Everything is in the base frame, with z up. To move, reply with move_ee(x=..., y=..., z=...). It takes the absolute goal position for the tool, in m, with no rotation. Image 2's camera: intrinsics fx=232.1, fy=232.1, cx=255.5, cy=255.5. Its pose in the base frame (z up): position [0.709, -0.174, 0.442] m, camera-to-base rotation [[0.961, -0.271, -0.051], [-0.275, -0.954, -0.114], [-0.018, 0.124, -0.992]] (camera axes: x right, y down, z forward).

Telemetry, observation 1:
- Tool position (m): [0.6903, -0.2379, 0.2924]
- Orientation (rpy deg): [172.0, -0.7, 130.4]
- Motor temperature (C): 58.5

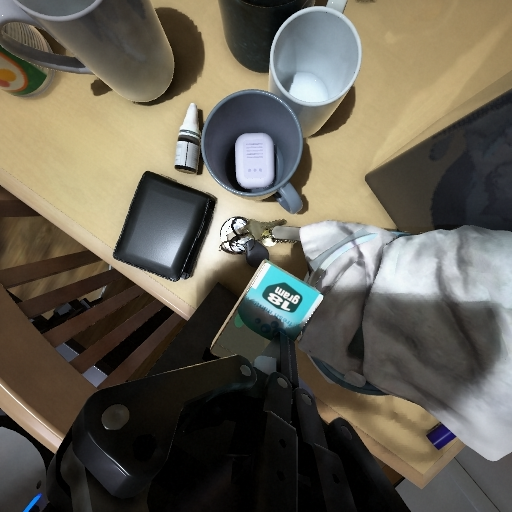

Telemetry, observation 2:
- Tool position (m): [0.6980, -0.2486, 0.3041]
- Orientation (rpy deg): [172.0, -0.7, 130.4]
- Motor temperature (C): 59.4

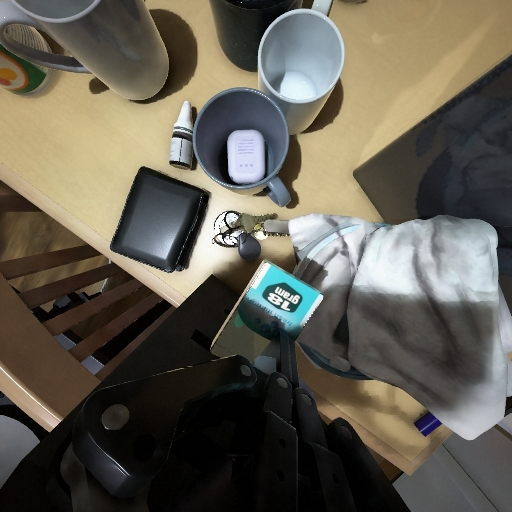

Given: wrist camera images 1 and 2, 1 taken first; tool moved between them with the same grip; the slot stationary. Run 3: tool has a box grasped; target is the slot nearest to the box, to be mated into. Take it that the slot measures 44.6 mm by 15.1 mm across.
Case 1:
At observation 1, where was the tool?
[0.6903, -0.2379, 0.2924]
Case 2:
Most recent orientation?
[172.0, -0.7, 130.4]
